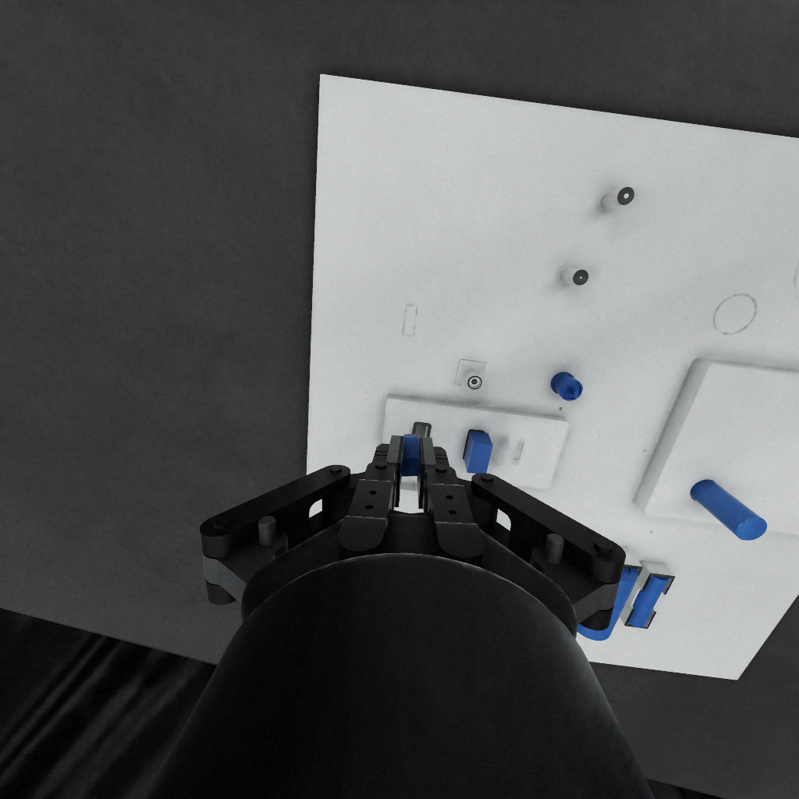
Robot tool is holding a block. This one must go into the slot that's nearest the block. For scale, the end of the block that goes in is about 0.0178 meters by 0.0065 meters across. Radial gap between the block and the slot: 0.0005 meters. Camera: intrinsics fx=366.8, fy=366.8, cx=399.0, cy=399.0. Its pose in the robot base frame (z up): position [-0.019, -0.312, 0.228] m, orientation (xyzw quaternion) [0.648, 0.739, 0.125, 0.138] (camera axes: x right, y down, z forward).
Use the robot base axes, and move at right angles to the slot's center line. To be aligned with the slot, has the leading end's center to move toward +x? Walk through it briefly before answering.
Move to the right ≈ 5.9 mm, along [-0.14, 0.99, 0.00]
Move away from the viewer ≈ 7.8 mm, along [0.99, 0.14, 0.00]
x: 5.9 × -0.14 + 7.8 × 0.99 = 6.9 mm
Answer: Yes

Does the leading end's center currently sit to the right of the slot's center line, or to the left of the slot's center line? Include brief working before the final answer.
Leading end at (410, 448), slot at (420, 438)
Gap along the axis ≈ 27.4 mm
Pushed straight in, it lands at (411, 428)
Its miss has a component of 9.2 px to the left
Scale that way ≈ 1.55 px/mm
Offset = 9.2 / 1.55 = 5.9 mm
Answer: Left

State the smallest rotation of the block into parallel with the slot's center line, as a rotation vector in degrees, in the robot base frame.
[-1, 9, 0]

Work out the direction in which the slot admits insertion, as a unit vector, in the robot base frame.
[0.00, 0.00, -1.00]

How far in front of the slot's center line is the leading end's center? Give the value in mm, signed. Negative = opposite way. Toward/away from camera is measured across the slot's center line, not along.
7.8

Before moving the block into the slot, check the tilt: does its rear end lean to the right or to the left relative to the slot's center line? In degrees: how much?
1° right

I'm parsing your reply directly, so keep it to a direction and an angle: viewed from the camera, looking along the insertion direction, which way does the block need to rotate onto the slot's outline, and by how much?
clockwise 11°

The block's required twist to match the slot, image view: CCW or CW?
CW

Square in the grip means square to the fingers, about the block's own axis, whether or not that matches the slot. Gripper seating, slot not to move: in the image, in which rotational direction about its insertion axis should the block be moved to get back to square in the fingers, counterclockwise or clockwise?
Clockwise

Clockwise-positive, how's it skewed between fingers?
-6°

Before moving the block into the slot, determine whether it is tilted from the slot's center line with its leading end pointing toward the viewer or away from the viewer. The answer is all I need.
Away

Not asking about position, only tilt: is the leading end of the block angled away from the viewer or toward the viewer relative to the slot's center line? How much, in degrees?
9° away

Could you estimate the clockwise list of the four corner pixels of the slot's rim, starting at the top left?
(416, 424), (428, 426), (423, 452), (412, 451)

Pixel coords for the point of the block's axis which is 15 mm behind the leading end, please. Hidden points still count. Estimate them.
(410, 458)

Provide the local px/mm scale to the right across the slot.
1.5

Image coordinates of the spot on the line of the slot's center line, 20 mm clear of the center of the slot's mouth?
(420, 454)

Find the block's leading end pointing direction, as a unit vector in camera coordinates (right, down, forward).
[0.03, -0.22, 0.98]
